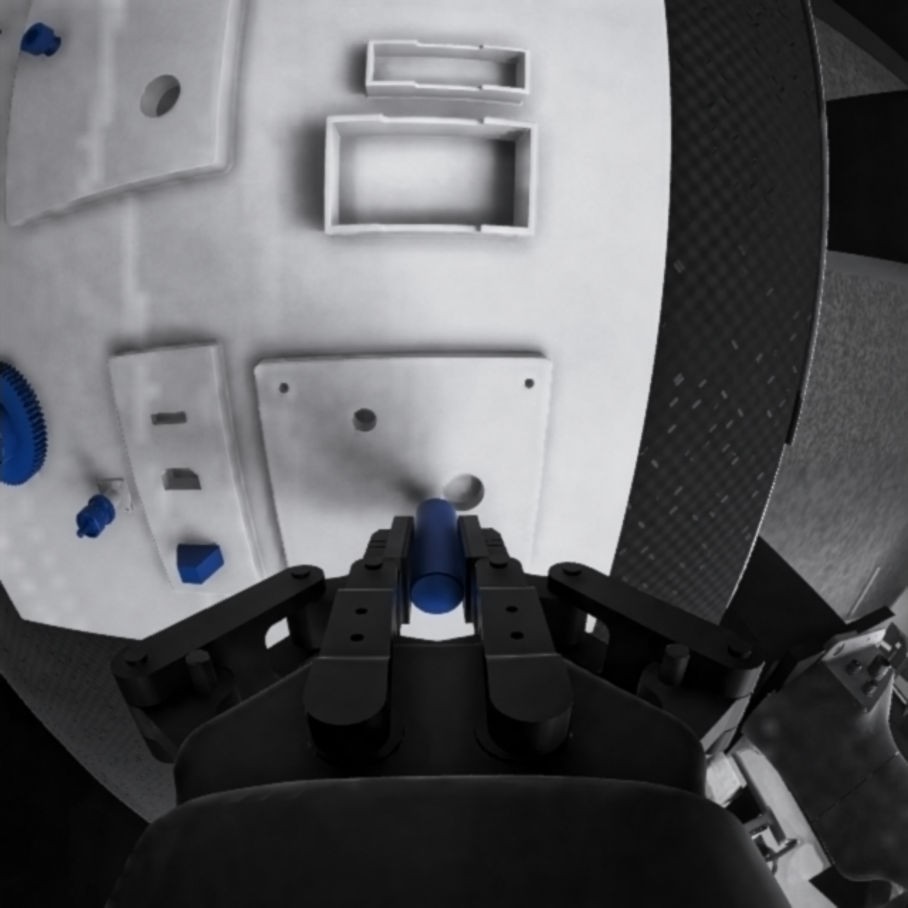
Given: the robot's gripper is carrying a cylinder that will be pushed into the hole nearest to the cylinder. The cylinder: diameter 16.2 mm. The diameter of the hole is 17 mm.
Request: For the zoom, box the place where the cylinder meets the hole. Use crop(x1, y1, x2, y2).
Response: crop(350, 430, 530, 610)
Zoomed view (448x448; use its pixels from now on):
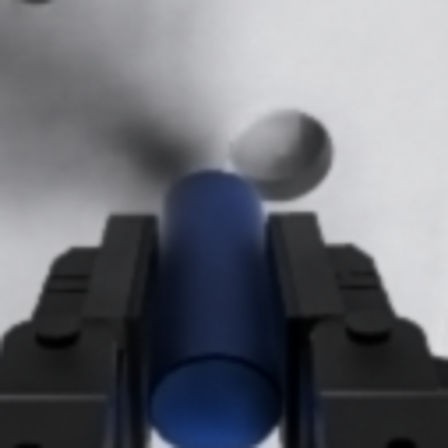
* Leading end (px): (212, 214)
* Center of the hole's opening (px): (280, 157)
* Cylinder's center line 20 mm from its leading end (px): (213, 282)
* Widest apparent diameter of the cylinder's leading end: 103 px
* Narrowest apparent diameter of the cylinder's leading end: 90 px
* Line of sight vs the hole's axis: 31 deg
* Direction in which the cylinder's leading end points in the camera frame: [-0.04, -0.35, 0.93]
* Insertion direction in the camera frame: [-0.12, -0.42, 0.90]
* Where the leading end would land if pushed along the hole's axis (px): (207, 185)

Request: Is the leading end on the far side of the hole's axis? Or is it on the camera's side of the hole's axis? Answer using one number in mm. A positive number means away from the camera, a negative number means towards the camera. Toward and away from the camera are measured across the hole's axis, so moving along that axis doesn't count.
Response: 2

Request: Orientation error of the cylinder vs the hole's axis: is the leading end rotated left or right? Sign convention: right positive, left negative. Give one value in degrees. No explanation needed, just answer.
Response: 4

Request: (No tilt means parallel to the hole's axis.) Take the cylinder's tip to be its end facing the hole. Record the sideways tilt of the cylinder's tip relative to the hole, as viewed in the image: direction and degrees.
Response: Right, 4°

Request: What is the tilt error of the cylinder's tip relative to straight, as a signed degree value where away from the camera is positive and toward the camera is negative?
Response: +5°

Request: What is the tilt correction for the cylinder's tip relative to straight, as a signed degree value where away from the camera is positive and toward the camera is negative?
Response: -5°
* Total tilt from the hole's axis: 6 deg
